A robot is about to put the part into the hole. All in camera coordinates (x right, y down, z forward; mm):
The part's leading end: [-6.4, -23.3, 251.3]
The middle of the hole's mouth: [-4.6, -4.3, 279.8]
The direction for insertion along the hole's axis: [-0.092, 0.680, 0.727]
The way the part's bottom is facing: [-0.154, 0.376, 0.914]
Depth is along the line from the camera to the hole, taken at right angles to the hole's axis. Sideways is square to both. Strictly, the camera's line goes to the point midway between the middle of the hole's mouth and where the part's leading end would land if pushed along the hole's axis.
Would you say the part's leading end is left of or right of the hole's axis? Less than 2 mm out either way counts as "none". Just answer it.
left
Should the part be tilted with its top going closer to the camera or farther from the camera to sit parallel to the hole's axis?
farther
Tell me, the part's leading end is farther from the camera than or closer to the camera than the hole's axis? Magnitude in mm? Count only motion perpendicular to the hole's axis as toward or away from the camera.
5.8 mm closer
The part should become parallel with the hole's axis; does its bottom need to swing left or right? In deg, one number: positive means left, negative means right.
-5
